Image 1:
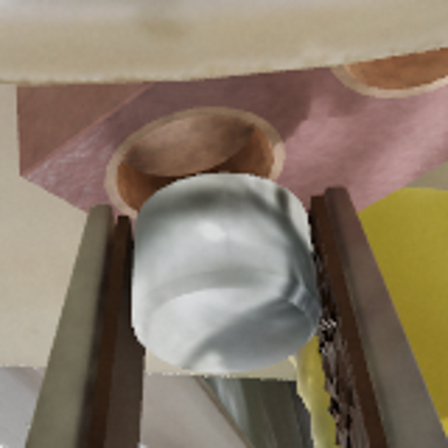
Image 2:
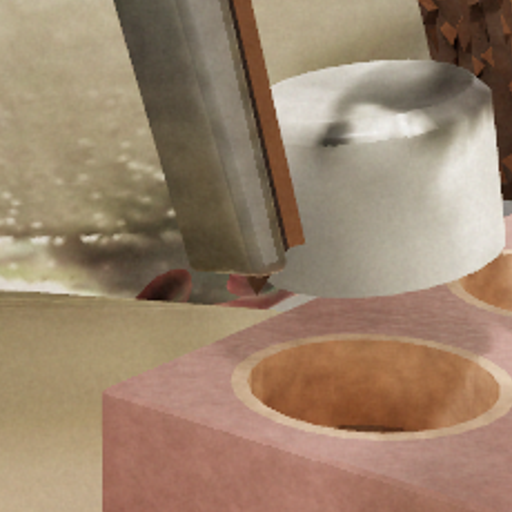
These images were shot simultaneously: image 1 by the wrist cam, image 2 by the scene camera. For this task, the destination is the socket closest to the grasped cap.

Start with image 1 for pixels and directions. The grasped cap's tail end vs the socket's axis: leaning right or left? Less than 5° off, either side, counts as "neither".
Left
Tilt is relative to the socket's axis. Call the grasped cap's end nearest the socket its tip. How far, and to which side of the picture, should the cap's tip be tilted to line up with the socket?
9° to the left
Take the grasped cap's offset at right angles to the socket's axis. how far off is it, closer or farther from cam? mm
closer, 2.9 mm
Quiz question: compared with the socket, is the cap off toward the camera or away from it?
Toward it
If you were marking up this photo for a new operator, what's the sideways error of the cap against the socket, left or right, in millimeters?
Right, 1.8 mm
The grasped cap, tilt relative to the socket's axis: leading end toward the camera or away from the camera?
Away
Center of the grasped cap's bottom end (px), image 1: (220, 228)
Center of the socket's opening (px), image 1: (195, 171)
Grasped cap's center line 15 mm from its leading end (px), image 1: (225, 305)
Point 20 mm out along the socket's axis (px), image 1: (217, 260)
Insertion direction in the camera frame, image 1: [-0.17, -0.70, 0.69]
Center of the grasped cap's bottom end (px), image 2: (381, 250)
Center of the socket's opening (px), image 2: (374, 383)
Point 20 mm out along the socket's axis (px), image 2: (381, 225)
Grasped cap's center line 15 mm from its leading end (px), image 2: (366, 131)
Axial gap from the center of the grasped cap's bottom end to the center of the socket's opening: 1.58 cm
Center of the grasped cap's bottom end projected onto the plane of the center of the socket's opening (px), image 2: (375, 373)
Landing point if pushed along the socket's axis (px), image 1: (202, 160)
